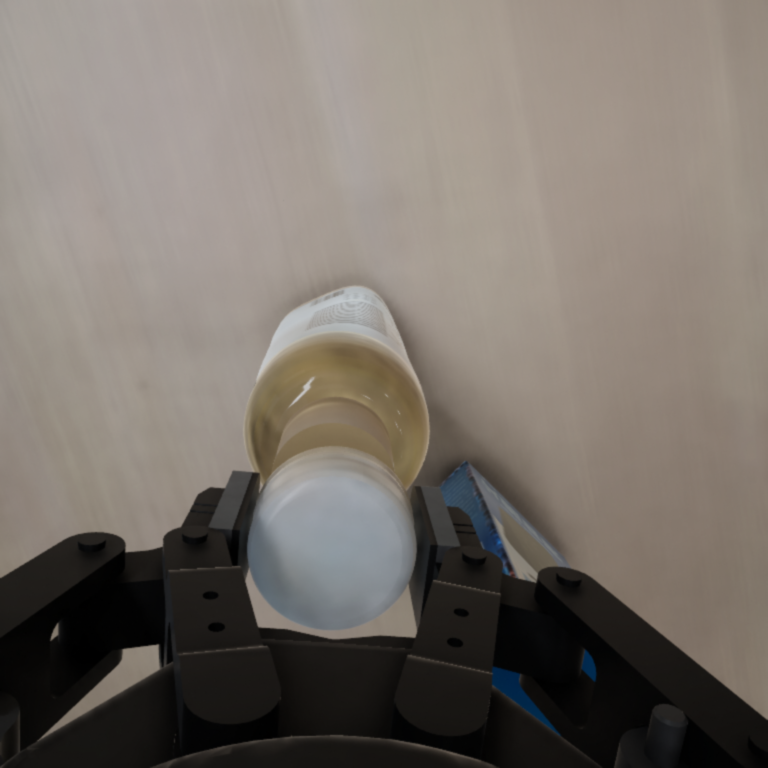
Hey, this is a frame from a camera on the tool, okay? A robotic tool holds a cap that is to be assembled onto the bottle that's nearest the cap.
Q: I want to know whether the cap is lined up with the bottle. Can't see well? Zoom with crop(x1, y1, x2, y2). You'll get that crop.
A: crop(190, 370, 510, 690)
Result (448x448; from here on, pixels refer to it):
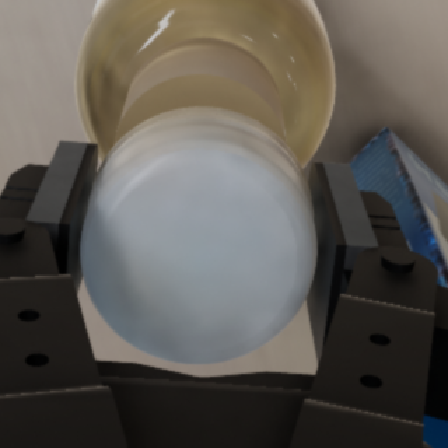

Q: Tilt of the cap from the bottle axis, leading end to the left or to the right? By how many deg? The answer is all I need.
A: 0°

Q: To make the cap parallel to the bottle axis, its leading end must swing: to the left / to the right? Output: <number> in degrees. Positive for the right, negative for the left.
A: 0

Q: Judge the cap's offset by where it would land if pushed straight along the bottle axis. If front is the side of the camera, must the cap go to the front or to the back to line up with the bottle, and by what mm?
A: To the front, 3.2 mm.

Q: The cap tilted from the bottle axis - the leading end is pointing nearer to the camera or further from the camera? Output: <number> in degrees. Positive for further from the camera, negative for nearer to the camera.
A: 5

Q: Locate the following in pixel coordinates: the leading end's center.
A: (200, 214)

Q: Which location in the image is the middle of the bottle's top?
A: (200, 157)

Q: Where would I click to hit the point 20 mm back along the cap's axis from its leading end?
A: (199, 257)

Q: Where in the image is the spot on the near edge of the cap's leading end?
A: (208, 106)

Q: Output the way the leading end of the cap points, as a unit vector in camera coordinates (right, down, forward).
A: [-0.05, -0.17, 0.98]

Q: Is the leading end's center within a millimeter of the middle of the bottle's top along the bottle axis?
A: no

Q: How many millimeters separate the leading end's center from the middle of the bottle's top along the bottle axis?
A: 19.5 mm

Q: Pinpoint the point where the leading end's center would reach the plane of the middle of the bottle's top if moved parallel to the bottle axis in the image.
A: (203, 171)
